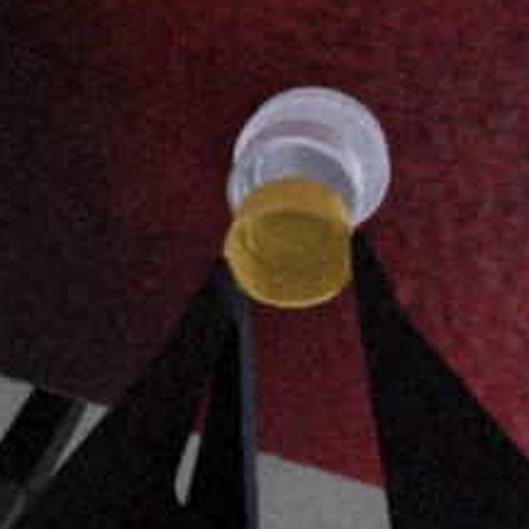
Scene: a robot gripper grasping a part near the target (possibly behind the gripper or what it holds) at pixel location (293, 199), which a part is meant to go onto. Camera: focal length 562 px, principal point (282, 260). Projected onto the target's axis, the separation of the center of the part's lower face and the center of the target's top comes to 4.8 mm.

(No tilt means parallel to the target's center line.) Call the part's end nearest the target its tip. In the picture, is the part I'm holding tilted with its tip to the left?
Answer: Yes
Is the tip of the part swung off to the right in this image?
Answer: No.
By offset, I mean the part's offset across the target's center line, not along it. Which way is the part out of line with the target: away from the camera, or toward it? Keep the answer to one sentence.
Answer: It is out of line away from the camera.
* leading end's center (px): (292, 226)
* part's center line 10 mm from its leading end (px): (290, 250)
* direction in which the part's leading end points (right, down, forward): [0.05, -0.64, 0.77]
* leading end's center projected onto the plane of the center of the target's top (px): (294, 215)
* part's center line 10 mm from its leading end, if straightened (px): (286, 249)
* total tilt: 6°
